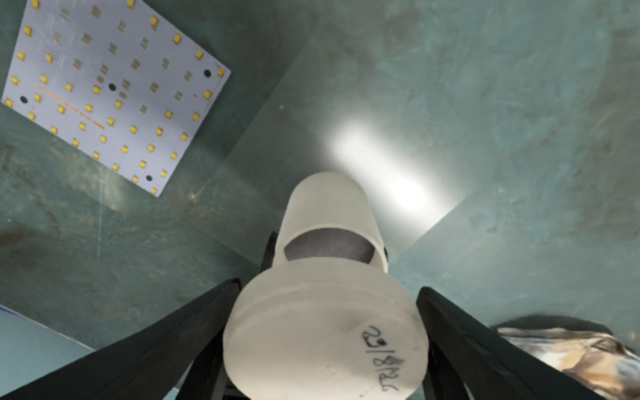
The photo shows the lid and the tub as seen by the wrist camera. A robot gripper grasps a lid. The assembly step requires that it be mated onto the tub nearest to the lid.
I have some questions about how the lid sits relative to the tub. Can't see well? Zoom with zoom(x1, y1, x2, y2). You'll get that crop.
zoom(200, 60, 540, 400)
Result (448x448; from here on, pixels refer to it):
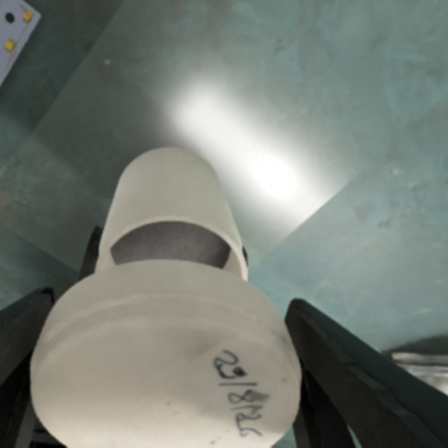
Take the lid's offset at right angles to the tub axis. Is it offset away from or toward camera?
Toward
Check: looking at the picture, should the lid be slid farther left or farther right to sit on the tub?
Farther right
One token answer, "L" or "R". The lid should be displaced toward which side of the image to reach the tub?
R
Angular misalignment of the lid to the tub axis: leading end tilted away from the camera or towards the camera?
Towards
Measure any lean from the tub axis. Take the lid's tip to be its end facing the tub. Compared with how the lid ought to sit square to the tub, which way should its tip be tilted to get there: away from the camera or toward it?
Away from the camera
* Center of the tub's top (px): (171, 282)
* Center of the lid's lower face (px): (164, 349)
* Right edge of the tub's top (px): (248, 281)
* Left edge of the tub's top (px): (94, 282)
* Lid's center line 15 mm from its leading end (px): (164, 408)
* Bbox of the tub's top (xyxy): [95, 216, 248, 337]
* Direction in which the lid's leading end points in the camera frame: [0.03, -0.49, 0.87]
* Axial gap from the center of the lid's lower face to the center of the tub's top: 31.9 mm
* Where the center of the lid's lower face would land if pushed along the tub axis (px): (164, 271)
